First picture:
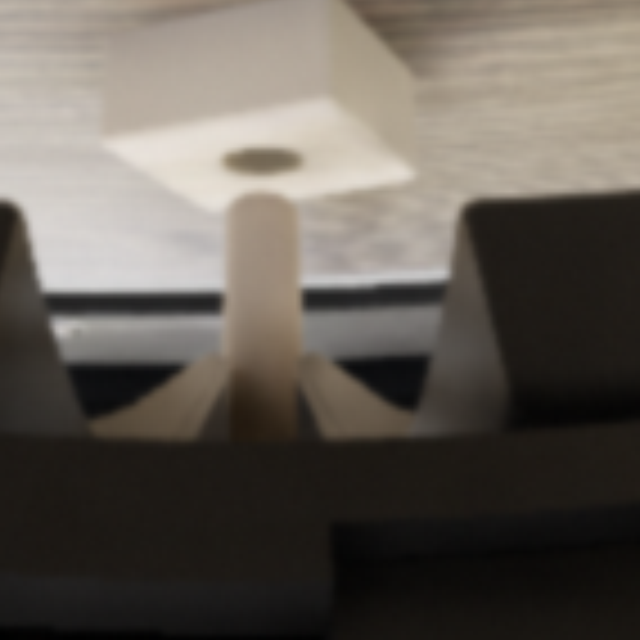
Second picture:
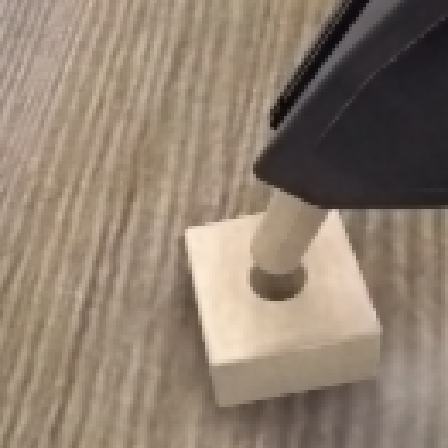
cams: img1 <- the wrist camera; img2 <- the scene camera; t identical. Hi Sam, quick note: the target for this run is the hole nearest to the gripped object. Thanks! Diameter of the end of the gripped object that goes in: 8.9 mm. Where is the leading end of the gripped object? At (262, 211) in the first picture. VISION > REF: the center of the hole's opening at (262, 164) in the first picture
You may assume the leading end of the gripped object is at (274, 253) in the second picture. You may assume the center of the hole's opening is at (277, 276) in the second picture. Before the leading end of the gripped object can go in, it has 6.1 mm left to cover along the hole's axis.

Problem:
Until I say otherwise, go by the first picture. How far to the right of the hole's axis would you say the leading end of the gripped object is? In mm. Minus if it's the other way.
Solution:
-0.1
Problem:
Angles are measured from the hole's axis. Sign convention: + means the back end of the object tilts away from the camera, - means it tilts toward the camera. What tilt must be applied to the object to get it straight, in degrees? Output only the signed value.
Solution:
+20
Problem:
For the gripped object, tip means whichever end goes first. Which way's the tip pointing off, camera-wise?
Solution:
Away from the camera.
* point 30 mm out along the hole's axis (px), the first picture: (264, 401)
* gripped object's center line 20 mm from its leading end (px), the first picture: (261, 347)
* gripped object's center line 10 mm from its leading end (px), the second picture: (293, 219)
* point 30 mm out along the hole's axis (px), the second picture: (270, 153)
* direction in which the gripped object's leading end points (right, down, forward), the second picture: [-0.17, 0.49, 0.86]
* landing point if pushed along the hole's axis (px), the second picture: (275, 275)
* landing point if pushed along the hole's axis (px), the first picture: (262, 165)
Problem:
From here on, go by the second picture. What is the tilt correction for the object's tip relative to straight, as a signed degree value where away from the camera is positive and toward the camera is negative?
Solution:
-5°
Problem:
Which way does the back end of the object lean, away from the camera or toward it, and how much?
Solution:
Toward the camera, 5 degrees.
